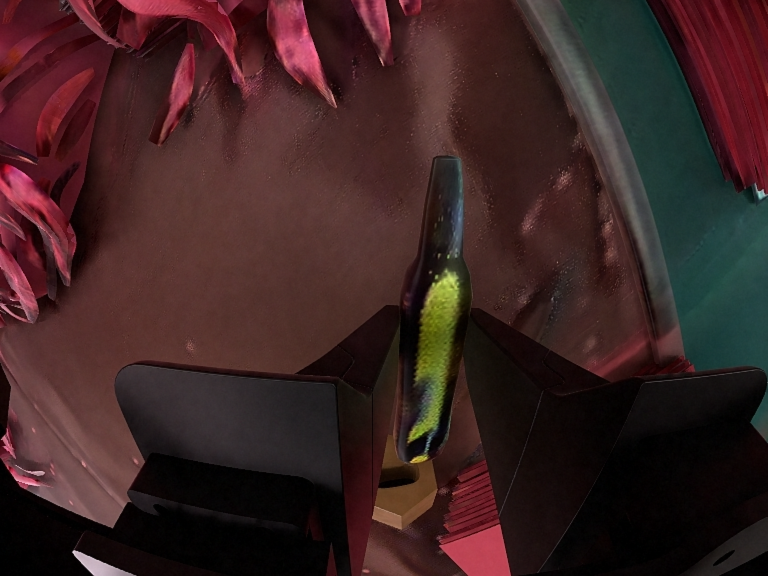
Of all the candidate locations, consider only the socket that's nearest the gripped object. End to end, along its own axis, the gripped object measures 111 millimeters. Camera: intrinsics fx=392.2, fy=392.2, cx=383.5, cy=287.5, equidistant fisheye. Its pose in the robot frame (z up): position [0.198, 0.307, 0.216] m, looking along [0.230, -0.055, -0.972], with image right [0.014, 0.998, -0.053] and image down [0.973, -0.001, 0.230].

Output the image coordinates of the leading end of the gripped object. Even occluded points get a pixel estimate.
(417, 458)
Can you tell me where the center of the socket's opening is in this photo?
(394, 473)
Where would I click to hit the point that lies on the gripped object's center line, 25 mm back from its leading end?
(423, 418)
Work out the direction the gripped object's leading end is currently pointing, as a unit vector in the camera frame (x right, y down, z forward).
[-0.01, 0.84, 0.54]
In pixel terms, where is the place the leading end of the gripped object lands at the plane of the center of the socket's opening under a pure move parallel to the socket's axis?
(416, 470)
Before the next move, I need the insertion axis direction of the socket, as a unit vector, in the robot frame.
[0.84, 0.00, -0.54]
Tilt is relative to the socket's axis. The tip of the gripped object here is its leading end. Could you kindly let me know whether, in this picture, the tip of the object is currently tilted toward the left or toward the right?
The tip is tilted toward the left.
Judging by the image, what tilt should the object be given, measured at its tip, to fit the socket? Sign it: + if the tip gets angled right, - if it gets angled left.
2°
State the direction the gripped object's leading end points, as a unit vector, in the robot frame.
[0.94, -0.04, -0.33]
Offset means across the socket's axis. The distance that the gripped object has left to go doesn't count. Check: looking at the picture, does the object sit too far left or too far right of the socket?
Too far right
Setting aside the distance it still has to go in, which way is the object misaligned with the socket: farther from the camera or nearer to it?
Farther
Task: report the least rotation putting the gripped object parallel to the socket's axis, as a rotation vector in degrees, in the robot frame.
[1, 14, 2]
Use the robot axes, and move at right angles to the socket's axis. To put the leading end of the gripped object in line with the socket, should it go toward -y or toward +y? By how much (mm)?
9.0 mm -y
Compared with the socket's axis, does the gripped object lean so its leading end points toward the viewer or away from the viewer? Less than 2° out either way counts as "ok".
toward
